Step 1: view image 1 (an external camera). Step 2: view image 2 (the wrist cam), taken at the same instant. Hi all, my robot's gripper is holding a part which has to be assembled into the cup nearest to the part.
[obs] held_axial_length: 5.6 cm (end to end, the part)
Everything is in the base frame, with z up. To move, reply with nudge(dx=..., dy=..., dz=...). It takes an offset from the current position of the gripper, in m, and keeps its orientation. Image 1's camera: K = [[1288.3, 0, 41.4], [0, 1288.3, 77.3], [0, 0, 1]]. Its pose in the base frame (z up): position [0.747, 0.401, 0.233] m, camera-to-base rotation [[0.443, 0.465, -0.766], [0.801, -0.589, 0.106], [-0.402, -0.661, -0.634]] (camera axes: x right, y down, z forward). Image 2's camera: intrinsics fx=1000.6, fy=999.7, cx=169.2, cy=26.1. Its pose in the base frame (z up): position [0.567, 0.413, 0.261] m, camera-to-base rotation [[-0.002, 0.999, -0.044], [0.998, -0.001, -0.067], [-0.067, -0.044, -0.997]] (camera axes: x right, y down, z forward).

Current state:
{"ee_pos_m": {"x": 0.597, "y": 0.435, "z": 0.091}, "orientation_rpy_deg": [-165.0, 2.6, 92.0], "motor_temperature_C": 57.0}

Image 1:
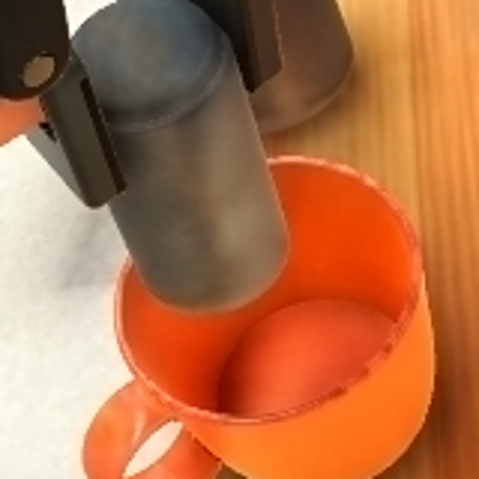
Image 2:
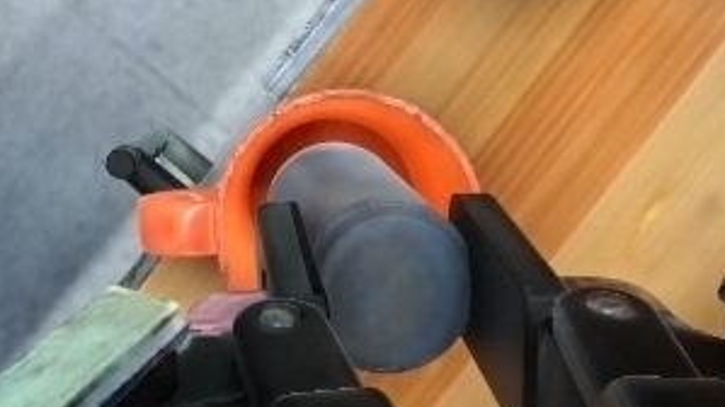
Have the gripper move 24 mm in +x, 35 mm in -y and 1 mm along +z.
nudge(dx=0.024, dy=-0.035, dz=0.001)
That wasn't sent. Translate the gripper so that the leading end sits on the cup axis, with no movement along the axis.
nudge(dx=0.005, dy=0.004, dz=0.000)
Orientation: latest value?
[-165.0, 2.6, 92.0]
